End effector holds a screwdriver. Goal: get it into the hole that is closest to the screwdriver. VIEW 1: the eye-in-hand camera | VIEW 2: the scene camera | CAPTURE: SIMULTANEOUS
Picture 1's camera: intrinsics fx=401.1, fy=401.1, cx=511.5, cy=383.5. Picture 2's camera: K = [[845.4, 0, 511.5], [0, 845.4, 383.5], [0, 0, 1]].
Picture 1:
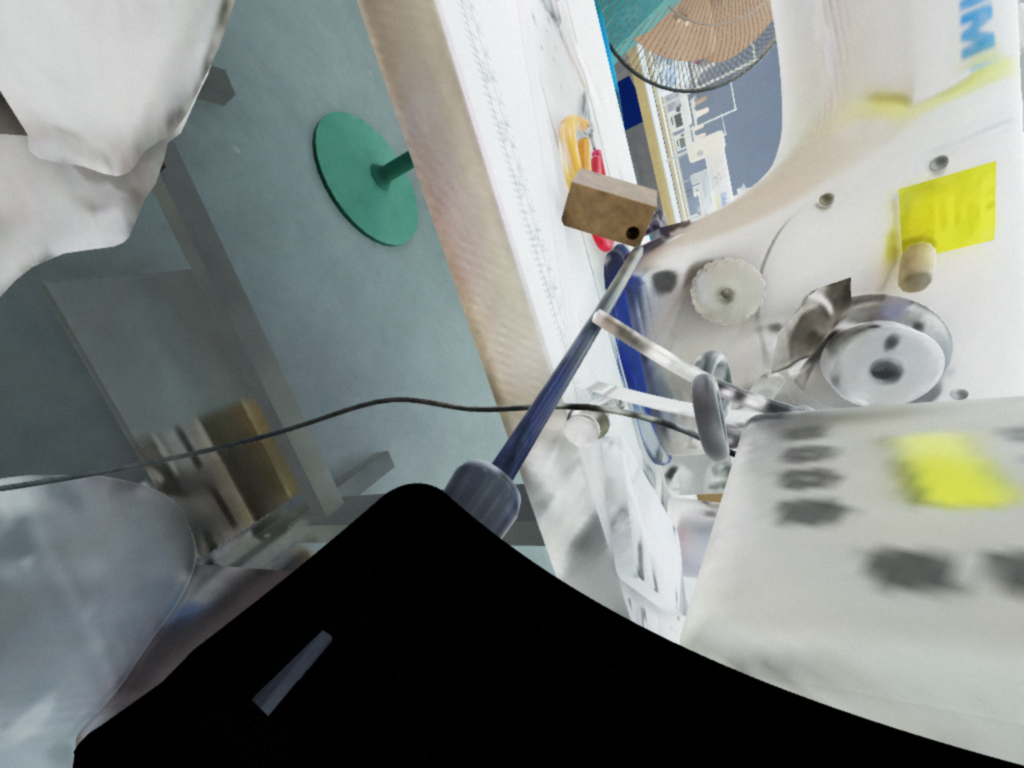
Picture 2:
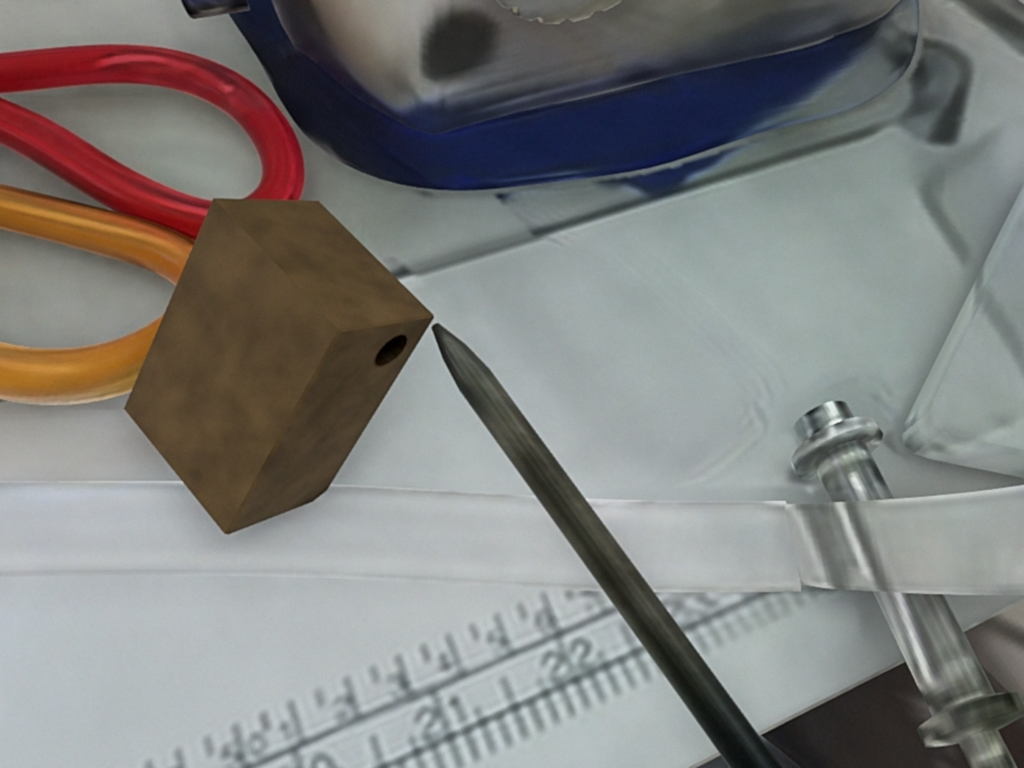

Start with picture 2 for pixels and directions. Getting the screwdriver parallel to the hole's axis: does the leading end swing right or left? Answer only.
Left
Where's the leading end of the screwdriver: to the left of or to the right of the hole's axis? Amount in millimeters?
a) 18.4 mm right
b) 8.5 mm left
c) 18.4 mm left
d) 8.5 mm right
d
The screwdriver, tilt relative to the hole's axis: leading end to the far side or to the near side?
Near side
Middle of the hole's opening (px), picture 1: (632, 233)
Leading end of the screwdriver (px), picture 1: (640, 246)
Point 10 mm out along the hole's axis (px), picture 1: (631, 239)
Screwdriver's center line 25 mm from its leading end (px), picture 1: (632, 259)
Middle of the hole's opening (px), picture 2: (391, 350)
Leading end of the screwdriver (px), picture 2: (434, 324)
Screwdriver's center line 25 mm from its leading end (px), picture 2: (516, 440)
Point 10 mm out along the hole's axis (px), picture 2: (428, 389)
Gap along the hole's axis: 2.0 mm
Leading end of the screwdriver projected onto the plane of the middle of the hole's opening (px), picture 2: (426, 317)
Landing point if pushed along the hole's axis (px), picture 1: (641, 244)
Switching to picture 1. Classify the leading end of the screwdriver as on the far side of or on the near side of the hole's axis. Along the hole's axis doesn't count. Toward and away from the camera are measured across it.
Far side
